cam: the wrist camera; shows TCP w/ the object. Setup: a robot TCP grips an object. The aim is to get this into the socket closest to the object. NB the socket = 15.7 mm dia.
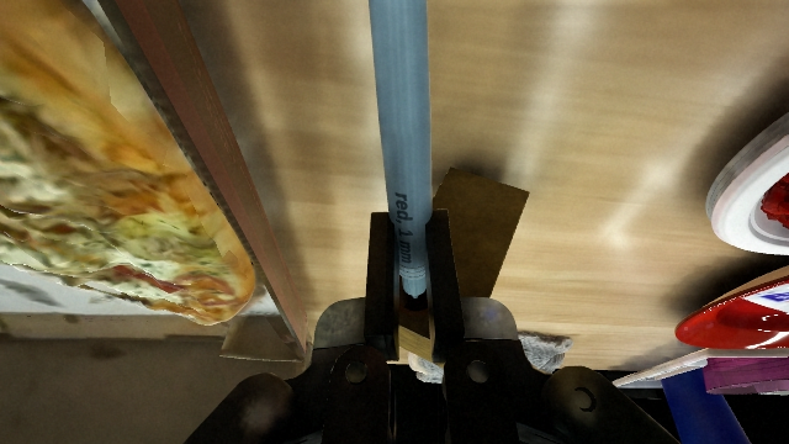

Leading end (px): [415, 296]
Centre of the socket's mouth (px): [415, 292]
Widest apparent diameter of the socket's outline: 39 px
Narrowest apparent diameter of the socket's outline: 37 px
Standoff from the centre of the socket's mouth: 2.6 mm
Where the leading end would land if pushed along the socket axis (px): [415, 299]
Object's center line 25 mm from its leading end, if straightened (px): [413, 267]
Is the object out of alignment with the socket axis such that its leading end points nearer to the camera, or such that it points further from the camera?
Nearer
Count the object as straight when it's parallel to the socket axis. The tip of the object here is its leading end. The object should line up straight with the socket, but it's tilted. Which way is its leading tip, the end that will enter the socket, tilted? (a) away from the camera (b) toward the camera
b
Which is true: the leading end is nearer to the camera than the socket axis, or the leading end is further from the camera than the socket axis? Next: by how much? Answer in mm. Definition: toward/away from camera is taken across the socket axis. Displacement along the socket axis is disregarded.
Nearer, 2.9 mm
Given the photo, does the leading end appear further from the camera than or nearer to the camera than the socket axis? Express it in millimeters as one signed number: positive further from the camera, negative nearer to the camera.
-2.9
